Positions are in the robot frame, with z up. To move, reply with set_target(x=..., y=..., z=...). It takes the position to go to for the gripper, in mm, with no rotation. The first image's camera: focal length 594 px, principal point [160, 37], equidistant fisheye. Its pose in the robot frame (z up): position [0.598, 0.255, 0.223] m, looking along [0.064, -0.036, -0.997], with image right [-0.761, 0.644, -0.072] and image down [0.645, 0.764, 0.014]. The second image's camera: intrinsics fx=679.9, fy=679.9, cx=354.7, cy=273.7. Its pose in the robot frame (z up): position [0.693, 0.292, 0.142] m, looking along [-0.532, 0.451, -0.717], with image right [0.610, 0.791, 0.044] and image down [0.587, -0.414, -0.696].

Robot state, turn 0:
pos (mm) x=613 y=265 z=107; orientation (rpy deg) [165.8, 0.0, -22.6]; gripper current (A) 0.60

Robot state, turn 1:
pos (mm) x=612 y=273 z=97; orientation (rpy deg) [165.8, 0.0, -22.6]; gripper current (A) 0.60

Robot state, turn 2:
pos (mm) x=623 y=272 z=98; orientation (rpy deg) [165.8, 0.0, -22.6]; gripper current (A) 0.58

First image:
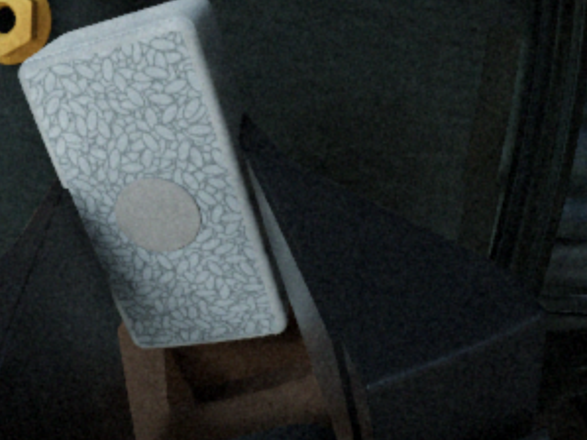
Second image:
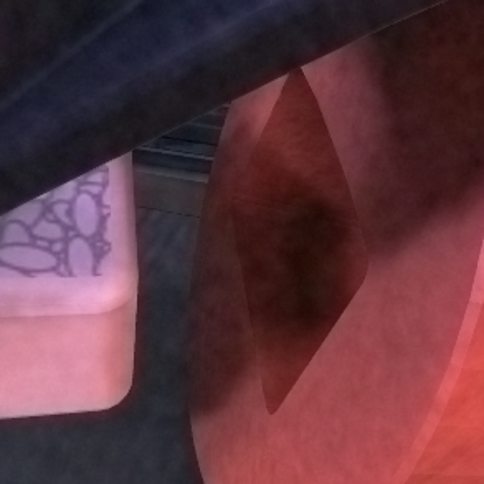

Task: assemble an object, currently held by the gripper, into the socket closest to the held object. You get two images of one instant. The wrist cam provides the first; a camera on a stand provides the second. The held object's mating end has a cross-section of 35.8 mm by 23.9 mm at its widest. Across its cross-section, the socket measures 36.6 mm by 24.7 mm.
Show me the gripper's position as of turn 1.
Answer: x=612 y=273 z=97
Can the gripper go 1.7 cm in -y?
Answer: set_target(x=623, y=255, z=98)
